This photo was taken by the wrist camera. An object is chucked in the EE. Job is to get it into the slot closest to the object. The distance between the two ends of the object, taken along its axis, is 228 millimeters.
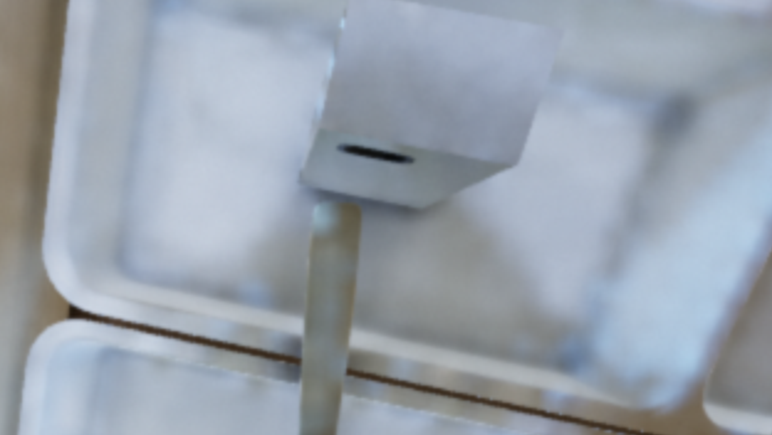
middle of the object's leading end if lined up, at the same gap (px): (361,203)
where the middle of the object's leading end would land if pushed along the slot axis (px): (350,156)
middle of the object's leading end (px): (338,202)
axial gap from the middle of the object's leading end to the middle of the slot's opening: 12.8 mm

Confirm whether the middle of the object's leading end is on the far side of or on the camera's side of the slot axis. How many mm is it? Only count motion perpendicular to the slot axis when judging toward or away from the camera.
Can't tell exactly from this view: somewhere between 0.0 mm and 11.0 mm to the far side. A closer look or another angle would help.

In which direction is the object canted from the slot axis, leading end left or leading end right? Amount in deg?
10° left

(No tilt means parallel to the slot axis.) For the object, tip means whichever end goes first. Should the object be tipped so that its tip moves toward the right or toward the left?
Its tip should move toward the right.
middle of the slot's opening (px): (375,154)
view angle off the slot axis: 76°

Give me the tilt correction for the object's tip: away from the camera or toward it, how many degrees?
Toward the camera, 7°

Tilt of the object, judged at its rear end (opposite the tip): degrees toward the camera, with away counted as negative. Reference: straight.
7°
